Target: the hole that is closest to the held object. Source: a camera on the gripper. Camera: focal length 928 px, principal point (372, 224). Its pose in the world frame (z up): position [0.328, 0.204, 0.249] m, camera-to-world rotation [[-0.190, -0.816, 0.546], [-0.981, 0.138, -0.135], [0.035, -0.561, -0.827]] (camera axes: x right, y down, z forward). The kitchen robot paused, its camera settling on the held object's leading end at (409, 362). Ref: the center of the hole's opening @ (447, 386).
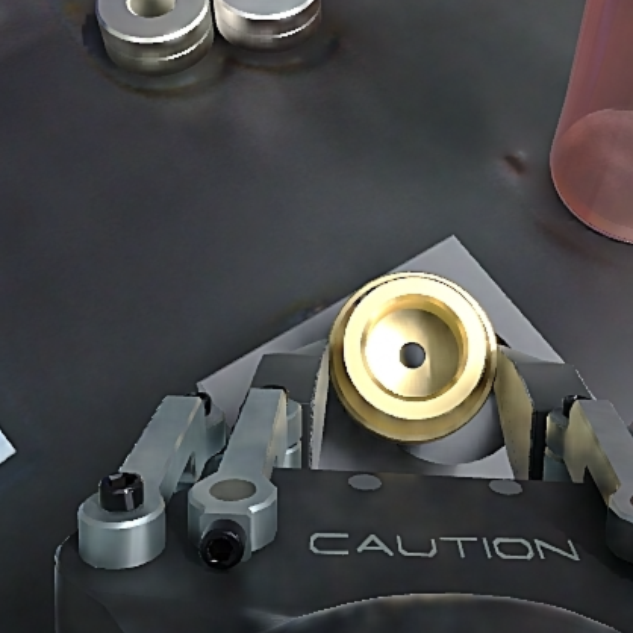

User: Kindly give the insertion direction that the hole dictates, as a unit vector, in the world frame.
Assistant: [0.00, 0.00, -1.00]

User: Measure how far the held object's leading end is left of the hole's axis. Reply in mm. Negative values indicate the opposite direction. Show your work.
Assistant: Leading end at (409, 362), hole at (447, 386)
Gap along the axis ≈ 9.2 mm
Pushed straight in, it lands at (407, 378)
Its miss has a component of 40.8 px left
Scale that way ≈ 3.89 px/mm
Offset = 40.8 / 3.89 = 10.5 mm
Final answer: 10.5

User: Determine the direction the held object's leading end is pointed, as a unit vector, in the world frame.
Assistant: [0.30, -0.09, -0.95]

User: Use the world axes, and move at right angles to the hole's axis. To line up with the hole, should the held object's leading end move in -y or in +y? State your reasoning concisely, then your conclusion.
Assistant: Move right ≈ 10.5 mm, along [-0.40, -0.92, 0.00]
Move away from the camera ≈ 0.2 mm, along [0.92, -0.40, 0.00]
y: 10.5 × -0.92 + 0.2 × -0.4 = -9.7 mm
Final answer: -y

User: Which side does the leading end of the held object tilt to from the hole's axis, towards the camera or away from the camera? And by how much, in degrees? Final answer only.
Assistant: 18° away

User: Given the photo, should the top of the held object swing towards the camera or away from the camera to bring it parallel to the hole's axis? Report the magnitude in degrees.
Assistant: 18° away

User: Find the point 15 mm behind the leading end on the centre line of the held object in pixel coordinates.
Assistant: (412, 354)

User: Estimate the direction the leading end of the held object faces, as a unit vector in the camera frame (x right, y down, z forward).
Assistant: [0.00, 0.27, 0.96]

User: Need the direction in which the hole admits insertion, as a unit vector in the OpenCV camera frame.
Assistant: [-0.04, 0.56, 0.83]

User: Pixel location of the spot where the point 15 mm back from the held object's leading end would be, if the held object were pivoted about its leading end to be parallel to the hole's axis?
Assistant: (414, 335)

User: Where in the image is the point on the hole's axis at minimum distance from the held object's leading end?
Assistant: (451, 370)

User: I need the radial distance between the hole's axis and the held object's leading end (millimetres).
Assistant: 10.5
